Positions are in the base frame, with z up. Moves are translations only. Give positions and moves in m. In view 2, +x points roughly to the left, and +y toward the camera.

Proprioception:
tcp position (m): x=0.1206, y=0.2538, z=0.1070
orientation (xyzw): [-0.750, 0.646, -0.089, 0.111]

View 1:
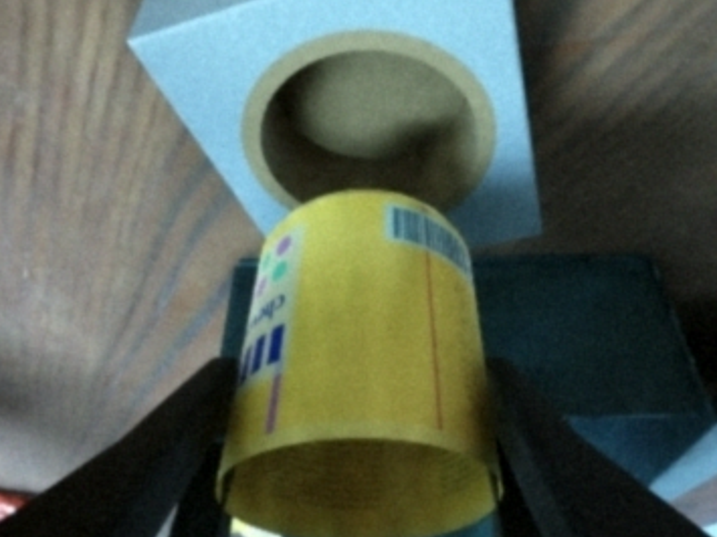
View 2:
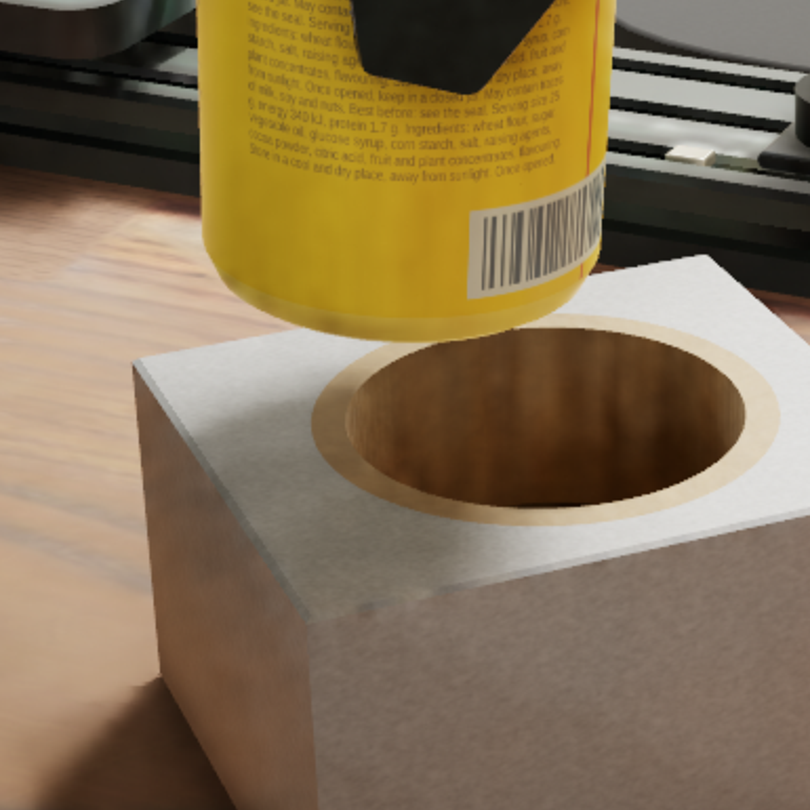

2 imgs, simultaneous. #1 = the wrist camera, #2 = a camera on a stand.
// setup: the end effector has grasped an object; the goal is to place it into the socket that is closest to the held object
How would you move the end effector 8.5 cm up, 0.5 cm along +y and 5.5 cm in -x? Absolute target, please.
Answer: x=0.0656, y=0.2588, z=0.1920
